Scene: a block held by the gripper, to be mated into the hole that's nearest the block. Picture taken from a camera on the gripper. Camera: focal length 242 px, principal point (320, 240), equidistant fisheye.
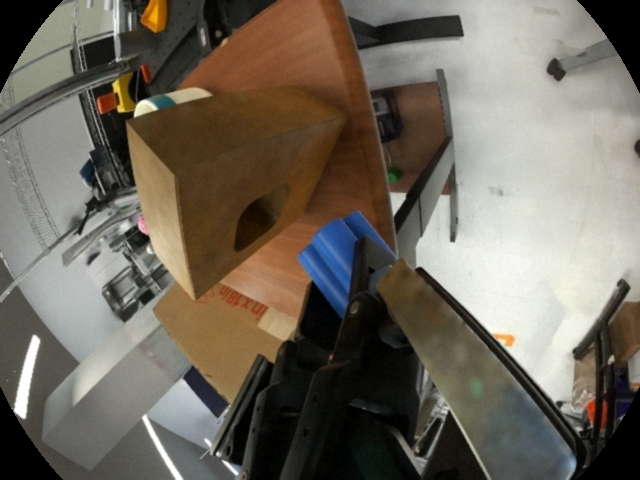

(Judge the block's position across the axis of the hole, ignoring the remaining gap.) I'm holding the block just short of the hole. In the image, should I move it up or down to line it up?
down
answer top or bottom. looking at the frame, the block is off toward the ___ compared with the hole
top
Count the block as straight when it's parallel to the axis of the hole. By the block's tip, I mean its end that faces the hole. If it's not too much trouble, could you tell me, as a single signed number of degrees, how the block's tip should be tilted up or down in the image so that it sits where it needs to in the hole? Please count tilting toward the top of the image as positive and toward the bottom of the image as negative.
-13°
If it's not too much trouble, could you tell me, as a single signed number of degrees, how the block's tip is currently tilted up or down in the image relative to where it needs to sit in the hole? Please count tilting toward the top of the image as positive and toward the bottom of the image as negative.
+13°
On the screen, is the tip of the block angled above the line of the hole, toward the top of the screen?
Yes
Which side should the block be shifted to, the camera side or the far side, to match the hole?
The camera side, 4 mm.
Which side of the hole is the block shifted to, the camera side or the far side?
The far side, 4 mm.
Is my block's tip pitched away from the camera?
Yes.
